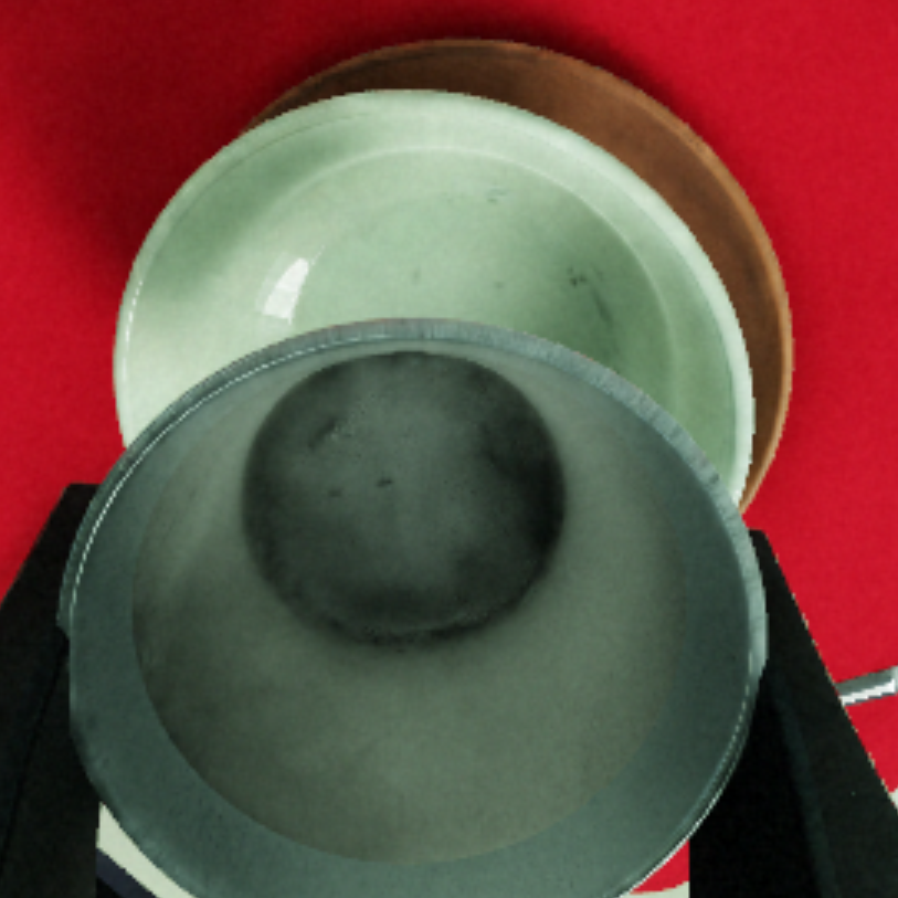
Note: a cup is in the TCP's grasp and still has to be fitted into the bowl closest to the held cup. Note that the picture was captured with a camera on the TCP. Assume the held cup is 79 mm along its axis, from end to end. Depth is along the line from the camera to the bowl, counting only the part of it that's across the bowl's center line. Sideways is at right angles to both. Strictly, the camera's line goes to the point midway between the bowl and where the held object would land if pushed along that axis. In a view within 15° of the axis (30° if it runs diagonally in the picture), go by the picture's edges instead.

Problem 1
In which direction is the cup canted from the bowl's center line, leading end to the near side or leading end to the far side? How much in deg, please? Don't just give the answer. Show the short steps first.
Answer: Leading end at (403, 500)
50 mm back along its center line: (409, 597)
If it were straight, that would be at (324, 670)
The difference has a component of 88.5 px to the near side
At about 5.59 px/mm, that's 88.5 / 5.59 = 15.8 mm
Its rear end leans asin(15.8 / 50) = 18° that way, so its leading end points to the far side
Answer: Far side, 18°
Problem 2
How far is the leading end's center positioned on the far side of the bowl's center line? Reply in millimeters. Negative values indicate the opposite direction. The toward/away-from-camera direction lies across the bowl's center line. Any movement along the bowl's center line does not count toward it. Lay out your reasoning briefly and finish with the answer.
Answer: Leading end at (403, 500), bowl at (411, 434)
Gap along the axis ≈ 11.0 mm
Pushed straight in, it lands at (415, 473)
Its miss has a component of 32.9 px to the far side
Scale that way ≈ 4.56 px/mm
Offset = 32.9 / 4.56 = 7.2 mm
Answer: 7.2
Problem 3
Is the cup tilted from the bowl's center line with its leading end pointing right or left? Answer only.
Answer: Left
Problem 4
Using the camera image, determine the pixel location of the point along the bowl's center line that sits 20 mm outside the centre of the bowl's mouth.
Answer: (387, 483)
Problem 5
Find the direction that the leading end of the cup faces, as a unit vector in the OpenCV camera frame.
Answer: [-0.05, -0.22, 0.97]
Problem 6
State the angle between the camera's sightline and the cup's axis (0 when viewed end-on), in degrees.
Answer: 15°
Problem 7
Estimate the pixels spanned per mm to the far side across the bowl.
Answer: 4.7
